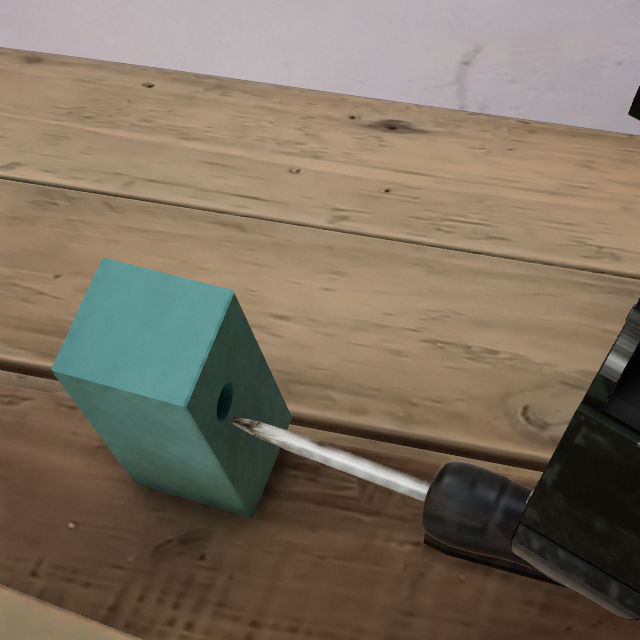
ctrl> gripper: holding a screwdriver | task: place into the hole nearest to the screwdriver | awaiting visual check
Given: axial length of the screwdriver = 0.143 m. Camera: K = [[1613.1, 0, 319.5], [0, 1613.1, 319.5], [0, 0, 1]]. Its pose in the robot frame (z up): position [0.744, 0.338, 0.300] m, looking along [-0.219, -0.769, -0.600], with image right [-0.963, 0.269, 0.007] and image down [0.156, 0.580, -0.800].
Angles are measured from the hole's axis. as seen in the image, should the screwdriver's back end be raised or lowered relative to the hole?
it should be raised.

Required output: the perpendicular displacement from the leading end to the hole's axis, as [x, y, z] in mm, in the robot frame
[0.0, 0.0, 5.0]

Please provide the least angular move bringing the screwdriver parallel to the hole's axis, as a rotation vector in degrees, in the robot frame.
[0, 0, 6]

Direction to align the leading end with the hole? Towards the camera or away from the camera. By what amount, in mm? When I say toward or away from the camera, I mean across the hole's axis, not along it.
Towards, 3.4 mm

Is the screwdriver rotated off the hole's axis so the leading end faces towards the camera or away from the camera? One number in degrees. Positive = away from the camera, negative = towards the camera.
+4.0

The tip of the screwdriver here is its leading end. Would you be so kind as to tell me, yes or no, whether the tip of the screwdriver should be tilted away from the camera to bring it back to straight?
No

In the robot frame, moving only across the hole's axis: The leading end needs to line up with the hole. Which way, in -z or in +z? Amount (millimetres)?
+z, 5.0 mm
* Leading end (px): (233, 420)
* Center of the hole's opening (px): (224, 402)
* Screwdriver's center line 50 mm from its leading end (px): (424, 491)
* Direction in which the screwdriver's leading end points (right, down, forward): [-0.88, -0.30, 0.37]
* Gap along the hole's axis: 2.0 mm
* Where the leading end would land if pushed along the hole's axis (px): (225, 418)
